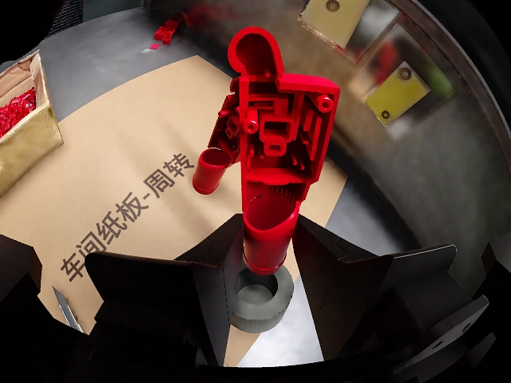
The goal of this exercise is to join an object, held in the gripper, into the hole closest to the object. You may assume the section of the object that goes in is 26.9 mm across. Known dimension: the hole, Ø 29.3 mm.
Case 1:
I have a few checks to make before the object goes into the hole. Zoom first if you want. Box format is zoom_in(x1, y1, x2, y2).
zoom_in(140, 90, 410, 360)
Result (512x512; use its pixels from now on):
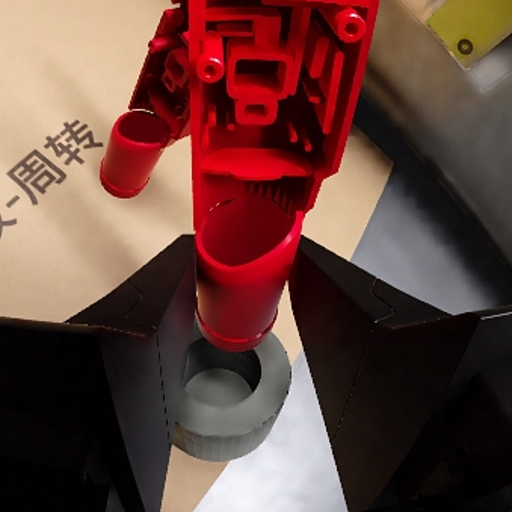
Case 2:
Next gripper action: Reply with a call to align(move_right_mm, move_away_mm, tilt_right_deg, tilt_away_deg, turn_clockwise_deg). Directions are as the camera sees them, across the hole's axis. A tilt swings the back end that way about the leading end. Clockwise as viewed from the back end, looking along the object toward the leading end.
align(-3.7, -13.3, -1, 7, 0)
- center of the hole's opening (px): (220, 369)
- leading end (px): (235, 317)
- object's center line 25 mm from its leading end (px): (240, 279)
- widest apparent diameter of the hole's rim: 83 px
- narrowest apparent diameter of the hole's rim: 72 px
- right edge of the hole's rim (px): (261, 372)
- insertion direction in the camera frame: [-0.03, 0.78, 0.62]
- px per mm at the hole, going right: 2.8
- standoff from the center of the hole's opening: 14.3 mm
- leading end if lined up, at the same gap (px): (221, 350)
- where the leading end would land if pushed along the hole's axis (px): (233, 338)
